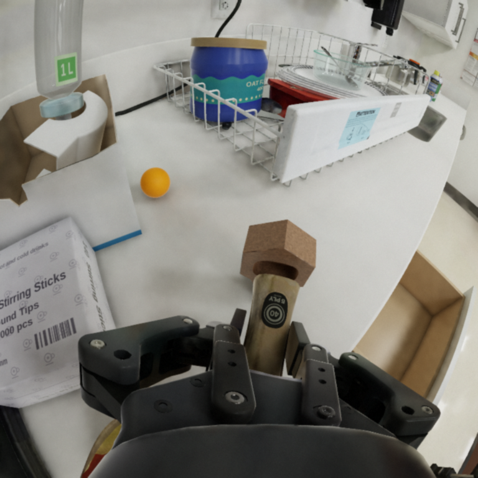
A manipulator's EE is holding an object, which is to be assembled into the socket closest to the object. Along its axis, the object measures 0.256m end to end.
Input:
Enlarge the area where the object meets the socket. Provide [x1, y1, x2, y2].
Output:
[190, 230, 400, 440]
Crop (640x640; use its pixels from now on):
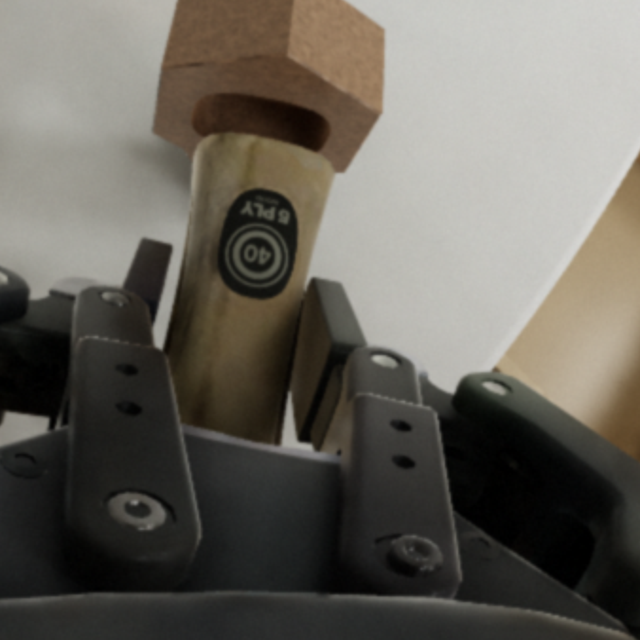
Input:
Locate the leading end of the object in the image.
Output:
(265, 164)
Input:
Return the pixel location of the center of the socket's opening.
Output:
(260, 125)
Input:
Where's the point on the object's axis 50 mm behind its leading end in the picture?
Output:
(223, 356)
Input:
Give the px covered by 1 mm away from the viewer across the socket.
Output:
2.0
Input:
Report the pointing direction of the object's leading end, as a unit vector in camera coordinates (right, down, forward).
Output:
[0.25, -0.67, 0.69]
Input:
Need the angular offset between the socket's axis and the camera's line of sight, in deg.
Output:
58.7 degrees
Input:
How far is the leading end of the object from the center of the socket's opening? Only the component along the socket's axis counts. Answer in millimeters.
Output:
14 mm
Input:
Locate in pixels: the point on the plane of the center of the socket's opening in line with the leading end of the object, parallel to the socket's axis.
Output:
(271, 117)
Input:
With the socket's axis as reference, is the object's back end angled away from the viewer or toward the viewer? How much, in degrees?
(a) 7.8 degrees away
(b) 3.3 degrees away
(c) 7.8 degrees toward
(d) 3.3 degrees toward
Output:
c
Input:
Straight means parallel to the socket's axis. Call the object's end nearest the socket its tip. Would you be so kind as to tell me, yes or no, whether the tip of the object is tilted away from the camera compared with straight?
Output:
Yes
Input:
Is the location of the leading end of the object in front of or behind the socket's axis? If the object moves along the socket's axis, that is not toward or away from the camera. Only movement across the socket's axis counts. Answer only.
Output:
in front
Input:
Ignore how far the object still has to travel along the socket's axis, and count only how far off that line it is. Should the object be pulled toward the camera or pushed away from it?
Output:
pushed
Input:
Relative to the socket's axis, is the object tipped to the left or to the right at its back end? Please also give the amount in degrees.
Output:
left, 2.4 degrees
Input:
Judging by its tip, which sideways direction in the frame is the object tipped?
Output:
Right
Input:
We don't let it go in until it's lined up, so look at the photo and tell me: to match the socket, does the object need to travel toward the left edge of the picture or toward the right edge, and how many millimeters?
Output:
Toward the left edge, 2 mm
